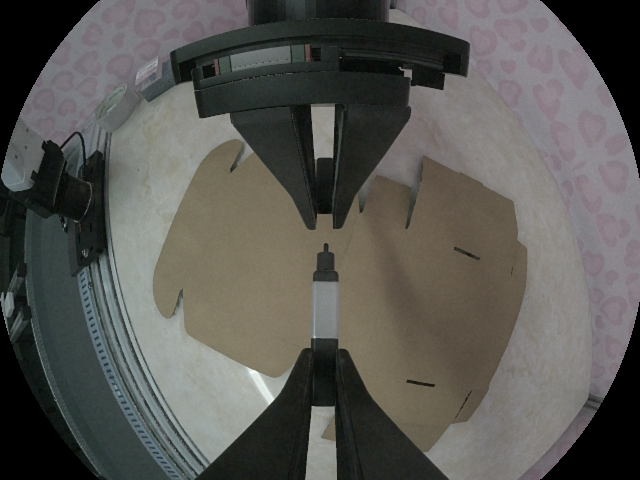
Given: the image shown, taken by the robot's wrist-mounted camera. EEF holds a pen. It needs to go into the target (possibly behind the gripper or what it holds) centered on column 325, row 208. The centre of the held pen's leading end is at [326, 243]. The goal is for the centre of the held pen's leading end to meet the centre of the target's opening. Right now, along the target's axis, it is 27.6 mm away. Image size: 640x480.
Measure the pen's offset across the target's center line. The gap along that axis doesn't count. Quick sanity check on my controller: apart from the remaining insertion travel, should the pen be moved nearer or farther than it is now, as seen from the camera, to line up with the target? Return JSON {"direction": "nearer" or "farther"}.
{"direction": "farther"}
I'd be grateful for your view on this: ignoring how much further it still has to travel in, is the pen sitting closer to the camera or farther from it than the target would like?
closer
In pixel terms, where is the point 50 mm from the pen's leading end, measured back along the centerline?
[324, 339]
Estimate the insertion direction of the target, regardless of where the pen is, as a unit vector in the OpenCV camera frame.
[0.02, -0.89, 0.45]
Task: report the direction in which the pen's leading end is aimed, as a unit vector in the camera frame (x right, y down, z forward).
[0.02, -0.90, 0.44]
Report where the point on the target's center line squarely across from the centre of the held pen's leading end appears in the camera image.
[324, 248]
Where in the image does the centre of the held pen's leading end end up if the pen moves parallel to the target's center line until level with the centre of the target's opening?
[326, 201]
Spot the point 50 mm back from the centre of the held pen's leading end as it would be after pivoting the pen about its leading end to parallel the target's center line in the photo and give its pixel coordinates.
[324, 339]
